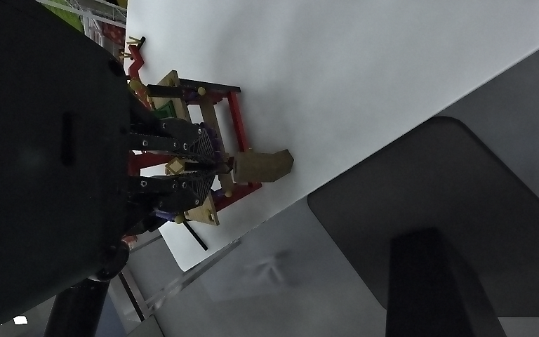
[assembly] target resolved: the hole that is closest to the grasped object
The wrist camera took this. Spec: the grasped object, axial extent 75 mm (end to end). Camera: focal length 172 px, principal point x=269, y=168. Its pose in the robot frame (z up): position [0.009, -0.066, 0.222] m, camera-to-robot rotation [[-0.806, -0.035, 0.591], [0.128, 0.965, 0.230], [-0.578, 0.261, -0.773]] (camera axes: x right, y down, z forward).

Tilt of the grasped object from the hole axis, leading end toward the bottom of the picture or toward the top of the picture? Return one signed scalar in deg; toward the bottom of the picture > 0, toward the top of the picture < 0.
1.0

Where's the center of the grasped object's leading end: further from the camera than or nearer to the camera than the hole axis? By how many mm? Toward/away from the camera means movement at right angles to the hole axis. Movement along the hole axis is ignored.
Hard to tell from this view: somewhere between 15.0 mm nearer and 11.0 mm further. I'd look again from closer, or from another side.

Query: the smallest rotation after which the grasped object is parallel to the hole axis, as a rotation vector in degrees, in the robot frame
[-1, 9, 3]

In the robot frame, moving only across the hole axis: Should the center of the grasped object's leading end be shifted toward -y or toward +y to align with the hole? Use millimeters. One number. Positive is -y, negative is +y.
1.9

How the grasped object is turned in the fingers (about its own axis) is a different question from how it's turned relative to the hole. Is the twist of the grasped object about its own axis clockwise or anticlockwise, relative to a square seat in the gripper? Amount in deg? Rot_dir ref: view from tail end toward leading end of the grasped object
Hard to tell from this view: probably between 5.0° clockwise and 35.0° anticlockwise. I'd look again from closer, or from another side.

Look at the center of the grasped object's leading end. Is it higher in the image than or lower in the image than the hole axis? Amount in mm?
1.7 mm lower

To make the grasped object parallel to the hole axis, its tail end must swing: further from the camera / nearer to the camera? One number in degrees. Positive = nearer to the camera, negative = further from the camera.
-9.2

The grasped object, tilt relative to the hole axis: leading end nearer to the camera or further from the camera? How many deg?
9.2° further

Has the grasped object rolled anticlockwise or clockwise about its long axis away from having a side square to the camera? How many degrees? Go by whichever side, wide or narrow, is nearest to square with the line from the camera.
Unclear from this view: somewhere between 4.0° clockwise and 36.0° anticlockwise. I'd look again from closer, or from another side.
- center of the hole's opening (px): x=235, y=167
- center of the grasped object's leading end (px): x=233, y=168
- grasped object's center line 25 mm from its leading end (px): x=213, y=167
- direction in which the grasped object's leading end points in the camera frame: [0.85, 0.03, 0.53]
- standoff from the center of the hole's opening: 3.2 mm
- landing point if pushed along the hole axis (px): x=235, y=168
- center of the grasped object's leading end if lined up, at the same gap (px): x=233, y=167
